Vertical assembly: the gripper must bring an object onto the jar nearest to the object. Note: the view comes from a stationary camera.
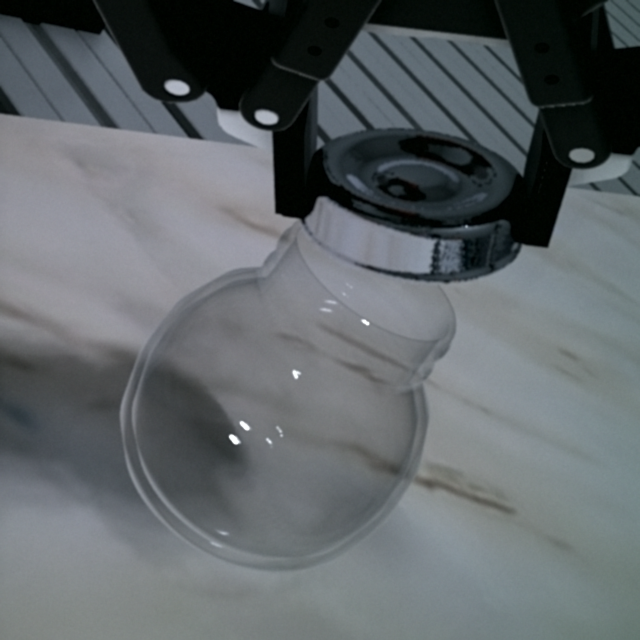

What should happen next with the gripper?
Swing the object's tail end 23.9 degrees right and 9.2 degrees farther from the camera, pivoting on its lower end. Then slide it straight on.
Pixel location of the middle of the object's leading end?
(410, 227)
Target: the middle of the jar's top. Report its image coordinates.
(375, 277)
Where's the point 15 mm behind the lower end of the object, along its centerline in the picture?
(418, 169)
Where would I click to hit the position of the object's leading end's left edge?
(306, 200)
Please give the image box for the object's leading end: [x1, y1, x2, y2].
[299, 175, 522, 285]
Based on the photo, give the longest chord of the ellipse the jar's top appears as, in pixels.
194 px
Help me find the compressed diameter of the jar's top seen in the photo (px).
81 px
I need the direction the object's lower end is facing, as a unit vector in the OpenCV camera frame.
[-0.09, 0.84, 0.54]
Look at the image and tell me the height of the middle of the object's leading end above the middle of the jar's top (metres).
0.0159 m
